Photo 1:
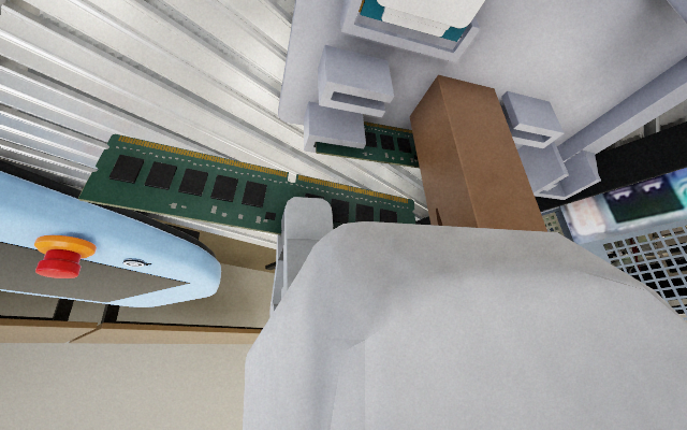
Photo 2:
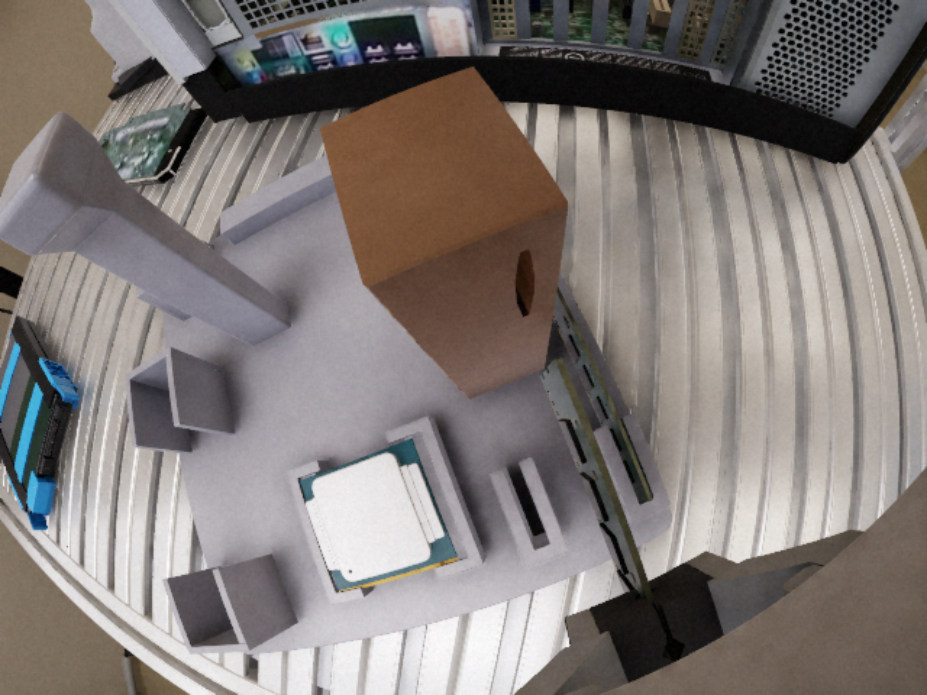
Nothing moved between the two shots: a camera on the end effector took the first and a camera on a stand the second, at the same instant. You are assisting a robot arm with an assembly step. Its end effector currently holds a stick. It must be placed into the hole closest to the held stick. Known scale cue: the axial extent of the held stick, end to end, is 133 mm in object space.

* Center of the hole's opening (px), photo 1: [442, 236]
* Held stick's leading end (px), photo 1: [415, 227]
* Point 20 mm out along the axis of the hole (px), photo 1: [406, 233]
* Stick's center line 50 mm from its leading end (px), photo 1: [313, 207]
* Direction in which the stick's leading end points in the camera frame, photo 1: [0.95, 0.19, 0.24]
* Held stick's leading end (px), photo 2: [548, 368]
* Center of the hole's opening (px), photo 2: [525, 289]
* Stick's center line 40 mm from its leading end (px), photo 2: [621, 552]
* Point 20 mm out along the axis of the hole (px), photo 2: [568, 381]
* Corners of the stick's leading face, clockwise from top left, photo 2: [554, 359], [561, 356], [544, 374], [539, 376]
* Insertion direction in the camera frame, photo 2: [-0.35, -0.89, 0.30]
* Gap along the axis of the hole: 1.59 cm
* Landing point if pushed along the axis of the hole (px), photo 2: [516, 297]
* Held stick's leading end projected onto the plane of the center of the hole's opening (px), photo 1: [443, 230]
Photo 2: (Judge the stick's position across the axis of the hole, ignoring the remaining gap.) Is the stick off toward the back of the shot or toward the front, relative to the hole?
Toward the back
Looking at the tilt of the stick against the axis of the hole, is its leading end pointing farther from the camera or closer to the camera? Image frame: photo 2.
Closer
